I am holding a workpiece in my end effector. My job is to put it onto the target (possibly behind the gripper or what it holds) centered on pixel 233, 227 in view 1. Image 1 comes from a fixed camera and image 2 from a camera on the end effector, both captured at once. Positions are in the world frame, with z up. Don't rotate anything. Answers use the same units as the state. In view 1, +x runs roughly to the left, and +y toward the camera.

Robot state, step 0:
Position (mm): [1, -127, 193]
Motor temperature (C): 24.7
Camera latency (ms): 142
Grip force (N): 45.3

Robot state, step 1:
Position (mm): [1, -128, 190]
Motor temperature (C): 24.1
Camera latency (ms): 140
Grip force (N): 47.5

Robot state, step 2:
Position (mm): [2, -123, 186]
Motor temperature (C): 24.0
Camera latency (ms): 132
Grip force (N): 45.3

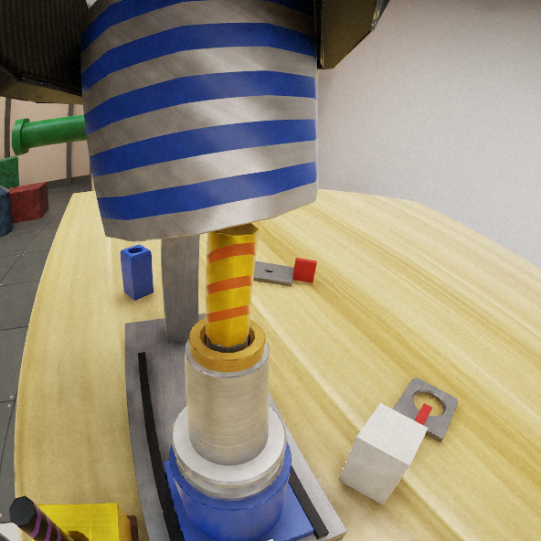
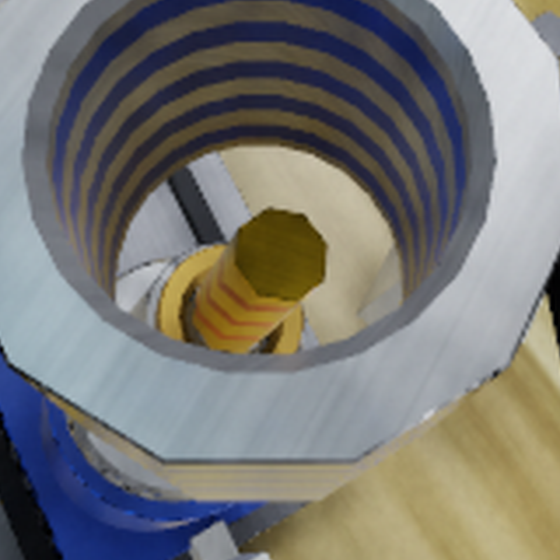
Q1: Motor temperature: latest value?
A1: 24.0 C

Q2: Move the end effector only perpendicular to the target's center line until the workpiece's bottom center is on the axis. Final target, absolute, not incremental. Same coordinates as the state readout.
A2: [-3, -128, 186]

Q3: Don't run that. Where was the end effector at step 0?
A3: [1, -127, 193]

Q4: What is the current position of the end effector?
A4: [2, -123, 186]
